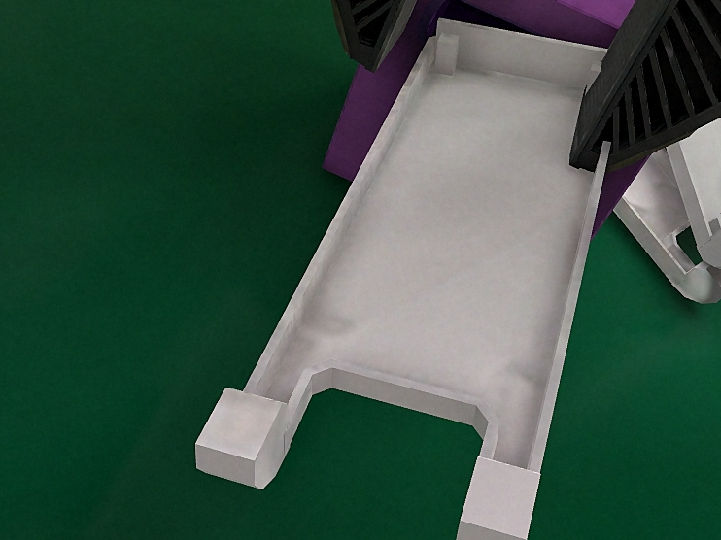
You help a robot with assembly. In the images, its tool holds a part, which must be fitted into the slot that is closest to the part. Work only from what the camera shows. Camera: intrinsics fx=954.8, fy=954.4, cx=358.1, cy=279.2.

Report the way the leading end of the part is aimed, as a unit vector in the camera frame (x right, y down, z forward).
[0.30, -0.66, 0.69]
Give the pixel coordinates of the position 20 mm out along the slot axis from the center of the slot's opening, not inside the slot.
(503, 112)
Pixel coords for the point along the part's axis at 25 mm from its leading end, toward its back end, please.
(499, 128)
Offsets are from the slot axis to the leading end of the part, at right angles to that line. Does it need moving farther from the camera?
Yes.
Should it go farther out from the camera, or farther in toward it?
Farther out from the camera, 3 mm.
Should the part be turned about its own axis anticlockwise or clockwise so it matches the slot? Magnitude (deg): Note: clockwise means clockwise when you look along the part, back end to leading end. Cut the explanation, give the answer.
15° clockwise
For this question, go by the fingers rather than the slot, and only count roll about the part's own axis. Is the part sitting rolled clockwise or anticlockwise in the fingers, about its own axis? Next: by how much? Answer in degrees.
17° anticlockwise
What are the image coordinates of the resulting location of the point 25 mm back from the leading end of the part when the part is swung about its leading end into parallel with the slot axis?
(498, 128)
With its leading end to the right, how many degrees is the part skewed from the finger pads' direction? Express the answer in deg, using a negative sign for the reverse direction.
0
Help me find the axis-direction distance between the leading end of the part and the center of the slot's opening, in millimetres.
4
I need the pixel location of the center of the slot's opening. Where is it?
(524, 57)
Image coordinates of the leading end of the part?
(525, 56)
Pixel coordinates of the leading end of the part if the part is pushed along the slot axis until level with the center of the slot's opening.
(529, 46)
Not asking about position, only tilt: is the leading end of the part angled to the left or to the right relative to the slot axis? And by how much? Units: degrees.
0°
